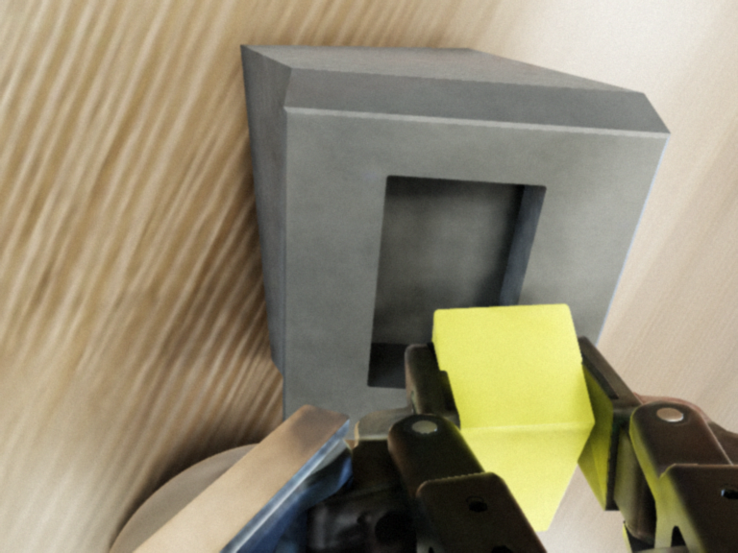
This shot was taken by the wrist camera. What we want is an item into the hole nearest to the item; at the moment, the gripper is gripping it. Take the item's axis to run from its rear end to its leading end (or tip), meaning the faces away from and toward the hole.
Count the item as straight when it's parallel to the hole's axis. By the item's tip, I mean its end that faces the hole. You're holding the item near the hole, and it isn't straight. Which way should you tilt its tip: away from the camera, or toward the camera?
away

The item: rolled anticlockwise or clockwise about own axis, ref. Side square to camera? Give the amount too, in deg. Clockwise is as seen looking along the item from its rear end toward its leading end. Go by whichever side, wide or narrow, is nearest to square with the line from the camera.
clockwise, 10°

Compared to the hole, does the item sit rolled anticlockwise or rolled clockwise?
anticlockwise

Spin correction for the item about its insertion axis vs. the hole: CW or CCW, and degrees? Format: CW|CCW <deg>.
CW 6

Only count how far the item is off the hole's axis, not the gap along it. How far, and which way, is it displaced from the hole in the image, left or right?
7 mm right

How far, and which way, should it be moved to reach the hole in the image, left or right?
7 mm left

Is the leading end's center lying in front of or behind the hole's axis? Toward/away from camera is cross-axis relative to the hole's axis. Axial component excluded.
behind

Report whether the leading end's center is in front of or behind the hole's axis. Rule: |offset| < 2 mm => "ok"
behind

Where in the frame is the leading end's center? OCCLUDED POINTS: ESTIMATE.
(487,375)

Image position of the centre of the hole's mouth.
(447,296)

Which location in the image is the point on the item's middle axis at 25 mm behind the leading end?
(503,471)

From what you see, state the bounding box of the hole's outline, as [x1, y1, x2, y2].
[366, 175, 547, 394]

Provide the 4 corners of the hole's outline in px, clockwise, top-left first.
(386,175), (547,185), (495,394), (366,386)

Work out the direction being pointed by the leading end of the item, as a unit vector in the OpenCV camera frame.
[-0.04, -0.78, 0.62]

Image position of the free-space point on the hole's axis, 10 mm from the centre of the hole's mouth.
(450,324)

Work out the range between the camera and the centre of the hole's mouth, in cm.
18.4 cm

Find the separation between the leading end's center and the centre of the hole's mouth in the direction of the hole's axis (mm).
9 mm

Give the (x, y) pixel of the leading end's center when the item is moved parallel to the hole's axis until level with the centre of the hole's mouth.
(483,351)
